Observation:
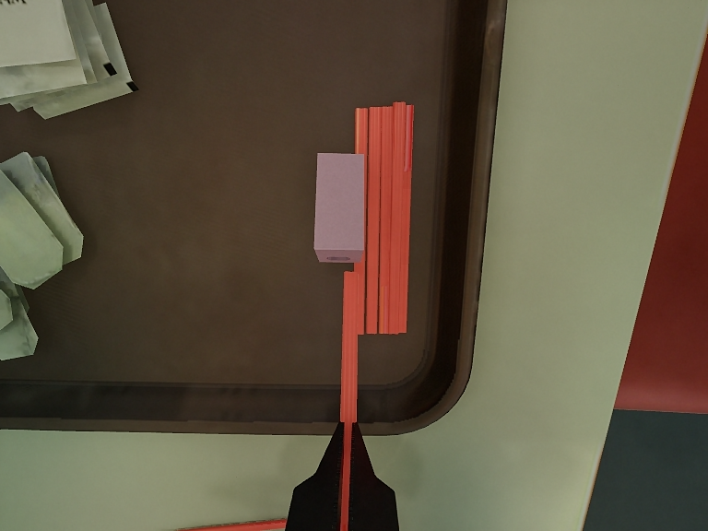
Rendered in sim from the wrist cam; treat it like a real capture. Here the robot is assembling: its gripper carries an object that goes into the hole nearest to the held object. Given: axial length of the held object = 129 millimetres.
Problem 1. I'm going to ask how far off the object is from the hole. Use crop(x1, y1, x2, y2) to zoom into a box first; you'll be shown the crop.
crop(290, 240, 390, 340)
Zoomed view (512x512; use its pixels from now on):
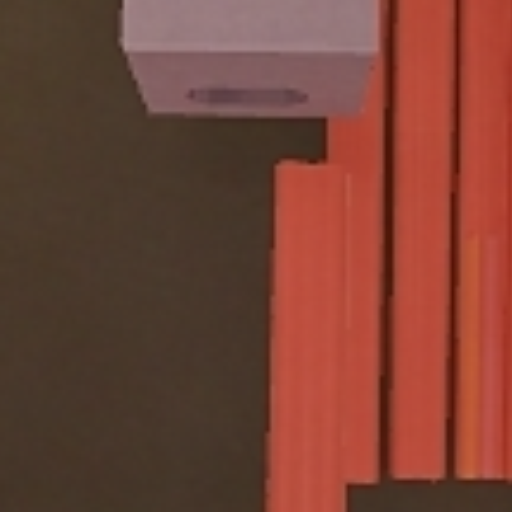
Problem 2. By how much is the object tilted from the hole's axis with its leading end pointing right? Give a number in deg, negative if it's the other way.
1
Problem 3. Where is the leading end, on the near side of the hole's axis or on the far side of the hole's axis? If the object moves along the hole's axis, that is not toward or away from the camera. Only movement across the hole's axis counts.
Far side
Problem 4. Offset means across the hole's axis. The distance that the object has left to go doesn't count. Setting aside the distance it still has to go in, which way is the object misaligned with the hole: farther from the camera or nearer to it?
Farther
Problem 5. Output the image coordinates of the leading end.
(312, 166)
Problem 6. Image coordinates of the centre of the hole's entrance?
(247, 96)
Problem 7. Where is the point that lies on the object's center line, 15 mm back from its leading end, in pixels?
(309, 326)
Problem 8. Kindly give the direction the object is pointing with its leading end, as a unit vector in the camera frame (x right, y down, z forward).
[0.01, -0.95, 0.33]
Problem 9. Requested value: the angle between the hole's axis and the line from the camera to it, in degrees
77
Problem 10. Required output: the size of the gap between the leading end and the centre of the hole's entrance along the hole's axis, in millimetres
5.0
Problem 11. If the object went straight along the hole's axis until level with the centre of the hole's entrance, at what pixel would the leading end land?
(313, 114)
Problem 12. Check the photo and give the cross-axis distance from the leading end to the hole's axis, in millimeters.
9.0
